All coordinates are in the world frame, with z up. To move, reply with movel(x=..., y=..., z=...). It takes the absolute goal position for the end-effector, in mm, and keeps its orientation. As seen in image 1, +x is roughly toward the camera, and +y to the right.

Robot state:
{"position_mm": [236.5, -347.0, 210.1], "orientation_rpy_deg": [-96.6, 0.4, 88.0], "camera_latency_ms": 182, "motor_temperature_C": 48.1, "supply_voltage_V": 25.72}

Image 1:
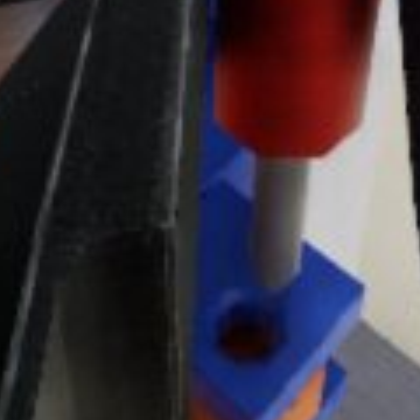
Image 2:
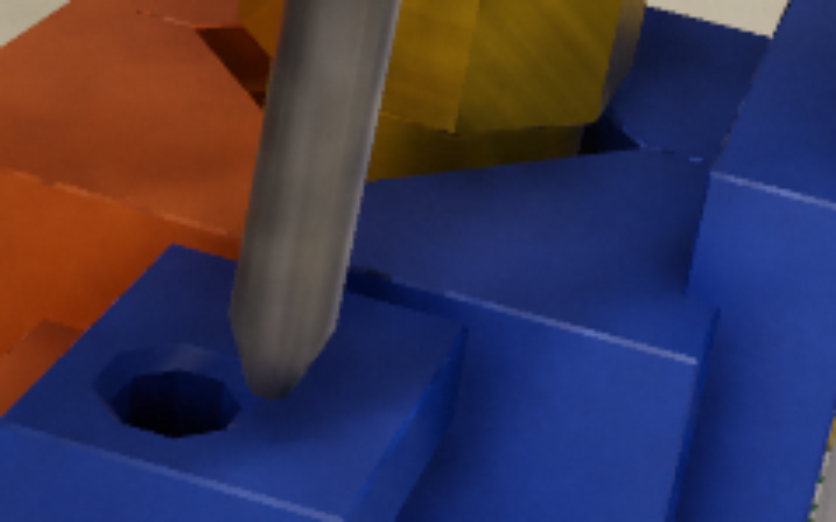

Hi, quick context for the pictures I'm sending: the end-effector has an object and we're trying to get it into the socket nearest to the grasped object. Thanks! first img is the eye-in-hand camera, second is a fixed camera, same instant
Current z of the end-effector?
210.1 mm

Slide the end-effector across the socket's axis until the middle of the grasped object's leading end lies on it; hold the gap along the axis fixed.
movel(x=241.1, y=-350.2, z=210.1)

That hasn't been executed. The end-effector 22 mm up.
movel(x=236.5, y=-347.0, z=232.1)
